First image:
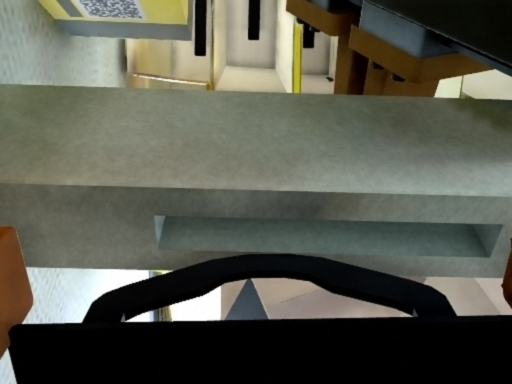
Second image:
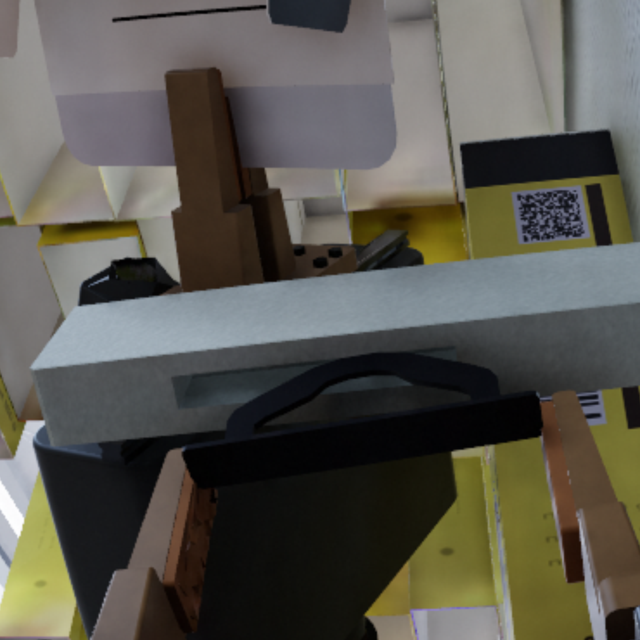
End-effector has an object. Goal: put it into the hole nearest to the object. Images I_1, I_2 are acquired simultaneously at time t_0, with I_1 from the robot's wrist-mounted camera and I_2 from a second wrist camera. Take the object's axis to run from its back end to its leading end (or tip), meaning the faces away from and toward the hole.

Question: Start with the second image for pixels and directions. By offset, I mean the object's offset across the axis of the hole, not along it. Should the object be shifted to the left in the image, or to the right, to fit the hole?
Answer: It should be shifted to the left.
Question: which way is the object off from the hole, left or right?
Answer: right
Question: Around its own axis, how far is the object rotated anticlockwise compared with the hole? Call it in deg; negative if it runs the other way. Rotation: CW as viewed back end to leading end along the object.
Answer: 3
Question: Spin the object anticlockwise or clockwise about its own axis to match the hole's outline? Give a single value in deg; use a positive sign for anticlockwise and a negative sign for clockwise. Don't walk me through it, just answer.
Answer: -3
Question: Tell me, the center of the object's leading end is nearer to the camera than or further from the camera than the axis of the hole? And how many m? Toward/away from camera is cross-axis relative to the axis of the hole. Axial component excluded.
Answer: Nearer, 0.0063 m
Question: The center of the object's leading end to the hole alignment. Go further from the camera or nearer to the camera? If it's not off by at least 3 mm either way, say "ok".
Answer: Further
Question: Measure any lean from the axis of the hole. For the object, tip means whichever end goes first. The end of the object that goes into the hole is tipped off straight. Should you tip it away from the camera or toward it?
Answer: away
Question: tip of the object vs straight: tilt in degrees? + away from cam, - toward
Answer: -13°
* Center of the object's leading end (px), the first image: (266, 257)
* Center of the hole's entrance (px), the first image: (327, 237)
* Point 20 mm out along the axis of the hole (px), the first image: (344, 336)
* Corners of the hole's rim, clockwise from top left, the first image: (154, 215), (503, 224), (490, 257), (157, 249)
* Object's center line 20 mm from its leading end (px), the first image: (269, 334)
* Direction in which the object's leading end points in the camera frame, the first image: [0.00, -0.38, 0.92]
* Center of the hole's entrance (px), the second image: (313, 378)
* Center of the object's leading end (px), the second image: (360, 358)
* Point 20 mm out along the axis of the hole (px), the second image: (304, 425)
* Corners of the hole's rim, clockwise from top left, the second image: (170, 376), (455, 345), (459, 379), (178, 409)
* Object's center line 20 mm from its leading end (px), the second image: (361, 426)
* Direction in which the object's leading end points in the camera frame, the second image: [-0.04, -0.61, 0.79]
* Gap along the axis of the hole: 0.0012 m
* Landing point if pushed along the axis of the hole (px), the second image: (360, 355)
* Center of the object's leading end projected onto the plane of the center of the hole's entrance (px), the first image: (266, 252)
